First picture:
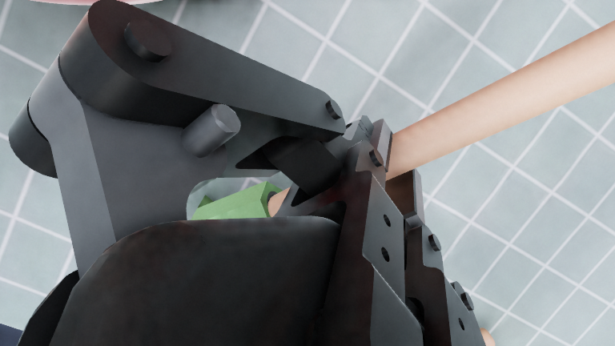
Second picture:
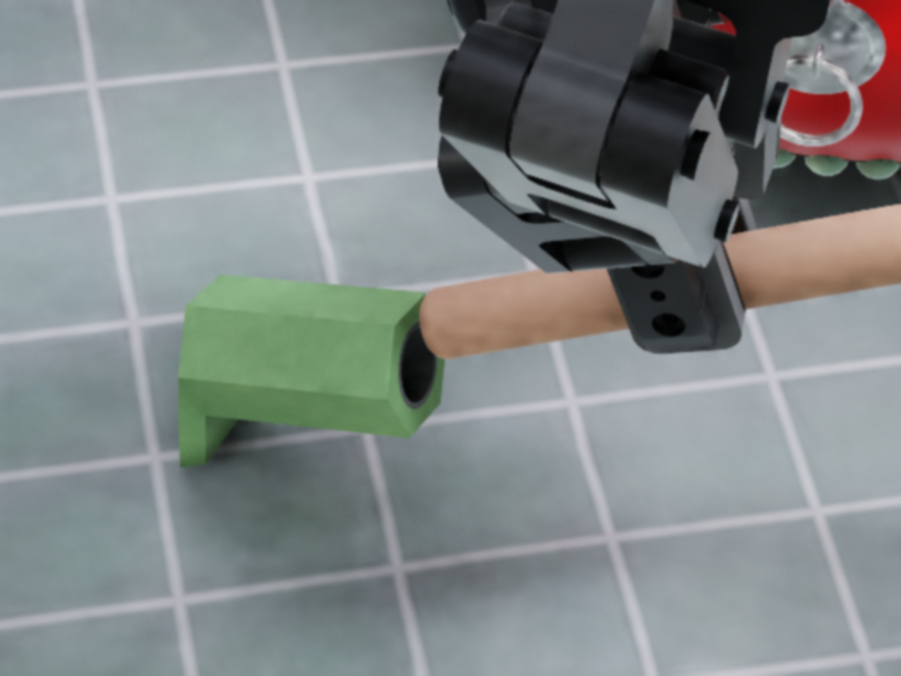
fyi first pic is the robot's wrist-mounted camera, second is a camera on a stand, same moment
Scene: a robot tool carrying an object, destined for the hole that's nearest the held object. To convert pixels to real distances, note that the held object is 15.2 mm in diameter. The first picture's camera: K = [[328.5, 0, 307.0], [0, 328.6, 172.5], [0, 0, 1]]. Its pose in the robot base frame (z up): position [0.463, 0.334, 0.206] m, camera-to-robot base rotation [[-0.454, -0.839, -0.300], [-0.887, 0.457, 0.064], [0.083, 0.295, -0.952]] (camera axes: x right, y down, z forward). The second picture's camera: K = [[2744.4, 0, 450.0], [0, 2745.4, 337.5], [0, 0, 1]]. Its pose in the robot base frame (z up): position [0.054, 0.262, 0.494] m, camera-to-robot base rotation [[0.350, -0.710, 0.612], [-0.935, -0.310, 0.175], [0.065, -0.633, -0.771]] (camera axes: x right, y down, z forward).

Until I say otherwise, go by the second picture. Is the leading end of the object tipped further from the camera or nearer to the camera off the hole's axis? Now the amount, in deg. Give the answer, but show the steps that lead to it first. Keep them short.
If it were straight, the object would be seen about 65° from end-on
It's seen about 64° from end-on
Its back end leans 65 - 64 = 1° nearer to the camera, so its leading end points further from the camera
Answer: further, 1 degree
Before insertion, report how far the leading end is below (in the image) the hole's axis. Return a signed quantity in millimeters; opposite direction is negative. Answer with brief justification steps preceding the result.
Leading end at (430, 325), hole at (418, 365)
Gap along the axis ≈ 4.6 mm
Pushed straight in, it lands at (410, 323)
Its miss has a component of 40.5 px toward the top of the picture
Scale that way ≈ 4.76 px/mm
Offset = 40.5 / 4.76 = 8.5 mm
Answer: -8.5
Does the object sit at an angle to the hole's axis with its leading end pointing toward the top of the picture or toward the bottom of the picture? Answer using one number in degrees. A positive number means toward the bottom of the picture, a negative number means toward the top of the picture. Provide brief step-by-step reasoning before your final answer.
Leading end at (430, 325)
50 mm back along its center line: (651, 287)
If it were straight, that would be at (654, 346)
The difference has a component of 58.5 px toward the top of the picture
At about 4.98 px/mm, that's 58.5 / 4.98 = 11.7 mm
Its back end leans asin(11.7 / 50) = 14° that way, so its leading end points toward the bottom of the picture
Answer: 14
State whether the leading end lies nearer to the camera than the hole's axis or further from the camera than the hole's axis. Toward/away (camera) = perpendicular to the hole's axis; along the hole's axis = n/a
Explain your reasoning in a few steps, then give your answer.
The second picture: leading end at (430, 325), hole at (418, 365)
The first picture: leading end at (276, 211), hole at (277, 207)
Let g be the gap along the axis, d the offset away from the second picture's camera, and s the offset downward in the second picture
s ≈ -8.5 mm
In the second picture it looks 1.8 mm out along the axis: 0.9 g + 0.43 d = 1.8
In the first picture it looks 1.5 mm across the axis (down is positive): -0.91 d + 0.42 s = 1.5
Solving: g = 4.7 mm, d = -5.6 mm
Answer: nearer
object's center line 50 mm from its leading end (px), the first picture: (358, 172)
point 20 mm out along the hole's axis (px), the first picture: (309, 196)
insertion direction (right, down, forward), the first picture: [-0.87, 0.33, 0.37]
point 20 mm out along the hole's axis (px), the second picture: (504, 373)
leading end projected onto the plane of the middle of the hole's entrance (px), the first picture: (269, 213)
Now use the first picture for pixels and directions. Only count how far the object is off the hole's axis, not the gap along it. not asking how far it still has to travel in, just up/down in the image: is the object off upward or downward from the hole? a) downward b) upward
a
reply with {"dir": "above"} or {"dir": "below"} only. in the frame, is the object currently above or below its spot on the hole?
{"dir": "below"}
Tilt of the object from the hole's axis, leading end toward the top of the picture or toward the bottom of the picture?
down
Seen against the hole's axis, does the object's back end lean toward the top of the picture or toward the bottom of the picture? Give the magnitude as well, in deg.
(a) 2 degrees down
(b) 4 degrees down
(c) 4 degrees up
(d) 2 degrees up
c
